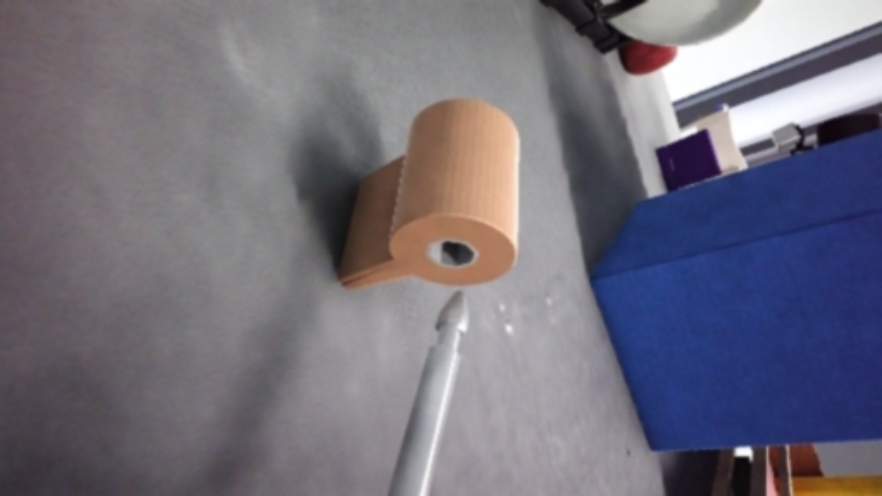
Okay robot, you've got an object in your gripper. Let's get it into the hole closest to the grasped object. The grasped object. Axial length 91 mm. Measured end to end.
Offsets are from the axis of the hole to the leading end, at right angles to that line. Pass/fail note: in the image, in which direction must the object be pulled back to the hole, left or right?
Left

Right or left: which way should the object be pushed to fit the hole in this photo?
It should be pushed to the left.

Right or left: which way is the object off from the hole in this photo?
It's off to the right.

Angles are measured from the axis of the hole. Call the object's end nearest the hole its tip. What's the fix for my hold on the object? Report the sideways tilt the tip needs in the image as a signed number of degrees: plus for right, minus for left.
-8°

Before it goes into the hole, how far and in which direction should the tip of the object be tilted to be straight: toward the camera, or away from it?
10° toward the camera

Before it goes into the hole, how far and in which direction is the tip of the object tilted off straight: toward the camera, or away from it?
10° away from the camera

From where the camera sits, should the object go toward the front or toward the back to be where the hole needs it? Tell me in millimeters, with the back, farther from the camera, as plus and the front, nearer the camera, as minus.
-1.7 mm
